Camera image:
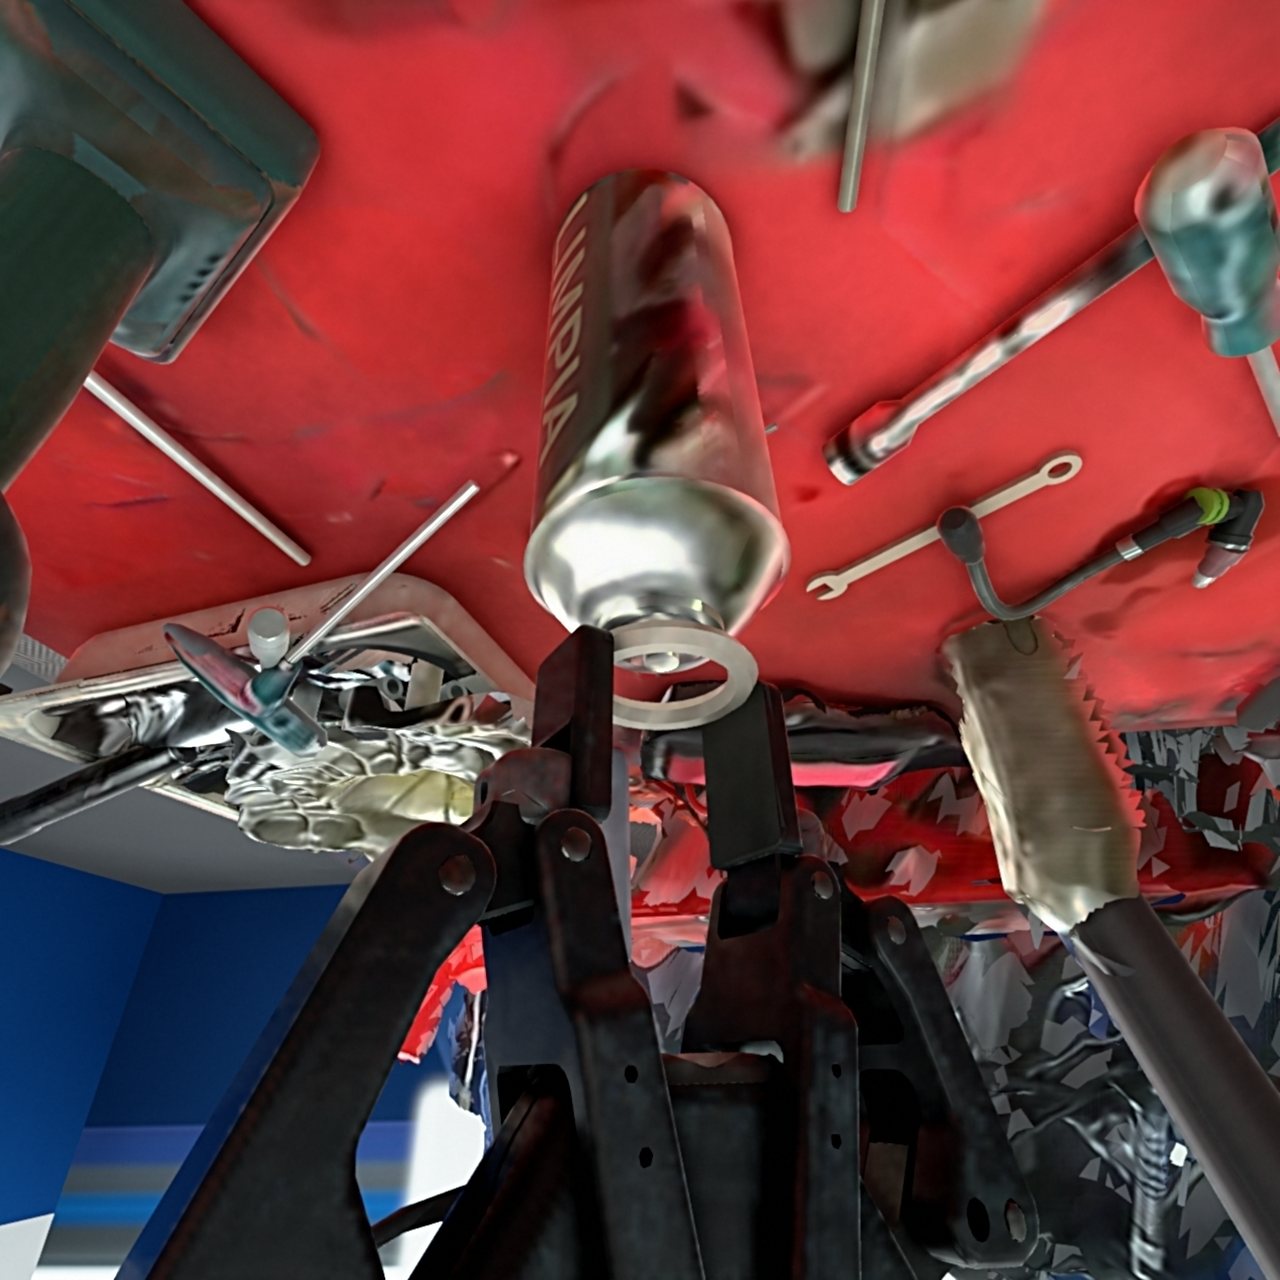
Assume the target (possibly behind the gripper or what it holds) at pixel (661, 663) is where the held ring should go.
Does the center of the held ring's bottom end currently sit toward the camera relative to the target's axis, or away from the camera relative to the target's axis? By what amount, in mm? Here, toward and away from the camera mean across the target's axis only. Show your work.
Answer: Leading end at (662, 669), target at (661, 663)
Gap along the axis ≈ 3.8 mm
Pushed straight on, it lands at (661, 654)
Its miss has a component of 8.7 px toward the camera
Scale that way ≈ 2.24 px/mm
Offset = 8.7 / 2.24 = 3.9 mm
So: 3.9 mm toward
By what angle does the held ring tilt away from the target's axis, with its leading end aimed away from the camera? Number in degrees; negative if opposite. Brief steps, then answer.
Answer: If it were straight, the held ring would be seen about 60° from end-on
It's seen about 59° from end-on
Its tail end leans 60 - 59 = 1° toward the camera, so its leading end points away from the camera
So: 1
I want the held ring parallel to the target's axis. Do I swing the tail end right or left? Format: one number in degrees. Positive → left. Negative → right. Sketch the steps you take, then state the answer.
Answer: Leading end at (662, 669)
10 mm back along its center line: (663, 709)
If it were straight, that would be at (664, 710)
The difference has a component of 0.4 px left
At about 4.69 px/mm, that's 0.4 / 4.69 = 0.1 mm
Its tail end leans asin(0.1 / 10) = 1° that way, so its leading end points right
So: -1
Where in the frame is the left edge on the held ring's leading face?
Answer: (572, 672)
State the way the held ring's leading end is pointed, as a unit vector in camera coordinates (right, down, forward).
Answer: [-0.01, -0.84, 0.55]
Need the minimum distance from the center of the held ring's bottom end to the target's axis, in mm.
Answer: 3.9
